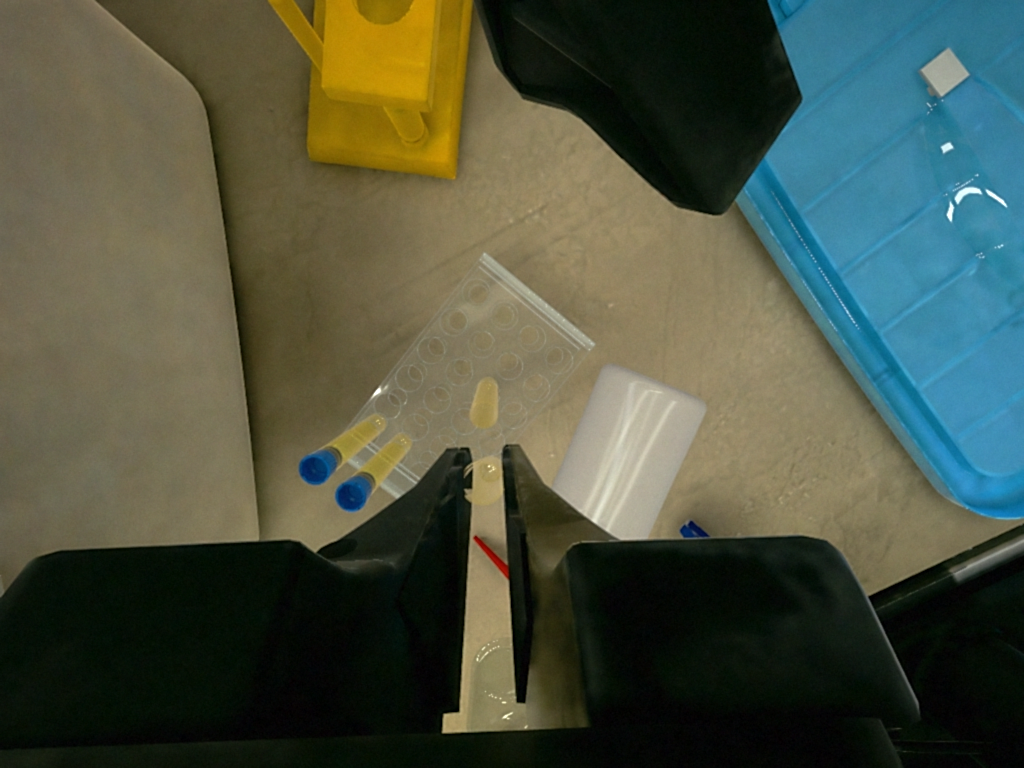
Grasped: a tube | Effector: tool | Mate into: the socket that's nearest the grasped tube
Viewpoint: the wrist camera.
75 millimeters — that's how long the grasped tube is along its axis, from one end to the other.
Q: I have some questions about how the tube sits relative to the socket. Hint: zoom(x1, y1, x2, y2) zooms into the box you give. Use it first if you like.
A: zoom(410, 410, 560, 560)
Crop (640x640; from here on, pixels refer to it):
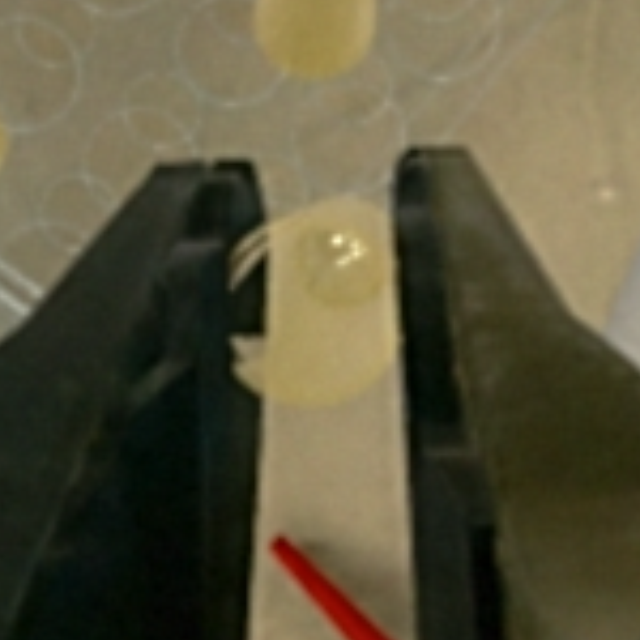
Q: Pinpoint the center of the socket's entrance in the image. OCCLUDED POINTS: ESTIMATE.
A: (348, 139)
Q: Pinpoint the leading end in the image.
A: (345, 253)
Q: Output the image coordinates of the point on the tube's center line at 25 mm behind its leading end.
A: (336, 267)
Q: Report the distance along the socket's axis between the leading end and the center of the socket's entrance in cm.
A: 5.1 cm
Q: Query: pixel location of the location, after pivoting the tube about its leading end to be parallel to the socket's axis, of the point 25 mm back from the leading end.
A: (340, 346)
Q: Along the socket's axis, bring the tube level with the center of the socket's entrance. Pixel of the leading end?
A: (352, 120)
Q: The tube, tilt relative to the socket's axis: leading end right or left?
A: right
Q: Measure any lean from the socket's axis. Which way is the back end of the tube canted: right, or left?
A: It's canted left.
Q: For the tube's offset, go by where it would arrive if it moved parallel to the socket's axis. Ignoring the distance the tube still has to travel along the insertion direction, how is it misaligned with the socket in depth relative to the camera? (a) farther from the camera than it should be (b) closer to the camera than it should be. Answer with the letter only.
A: b
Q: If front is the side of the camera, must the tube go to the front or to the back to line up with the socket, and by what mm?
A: To the back, 2 mm.
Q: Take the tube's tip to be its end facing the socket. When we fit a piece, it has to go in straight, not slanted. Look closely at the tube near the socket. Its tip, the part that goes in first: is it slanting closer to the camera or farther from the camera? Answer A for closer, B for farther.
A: B
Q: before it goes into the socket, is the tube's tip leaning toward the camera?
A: no
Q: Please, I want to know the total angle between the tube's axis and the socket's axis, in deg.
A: 16
